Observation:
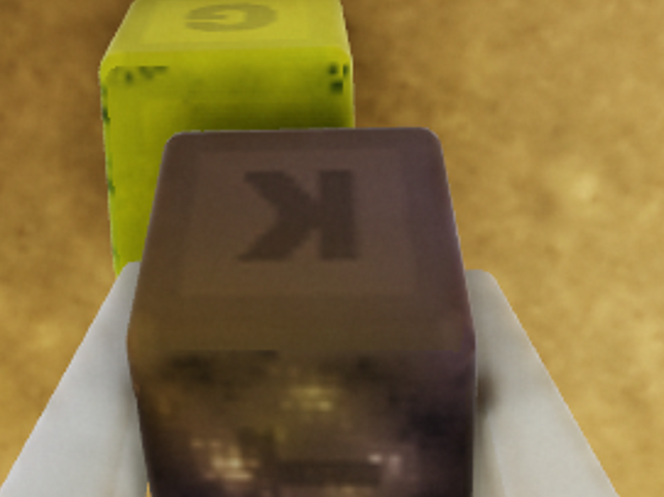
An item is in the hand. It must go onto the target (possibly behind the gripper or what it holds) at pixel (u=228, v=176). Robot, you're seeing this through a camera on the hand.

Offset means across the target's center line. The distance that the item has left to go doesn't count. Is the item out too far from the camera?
Yes
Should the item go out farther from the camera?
No
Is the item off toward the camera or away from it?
away
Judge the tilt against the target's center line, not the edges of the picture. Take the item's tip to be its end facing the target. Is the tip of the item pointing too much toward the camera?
Yes
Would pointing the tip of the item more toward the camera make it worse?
Yes
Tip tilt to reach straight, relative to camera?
15° away from the camera.
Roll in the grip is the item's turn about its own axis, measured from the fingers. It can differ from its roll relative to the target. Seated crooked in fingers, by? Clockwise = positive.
-3°
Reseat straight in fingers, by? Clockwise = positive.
+3°
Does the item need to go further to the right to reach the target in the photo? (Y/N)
N
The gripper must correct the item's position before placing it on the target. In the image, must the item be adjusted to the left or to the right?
To the left
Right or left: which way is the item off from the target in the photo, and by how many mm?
Right, 11 mm
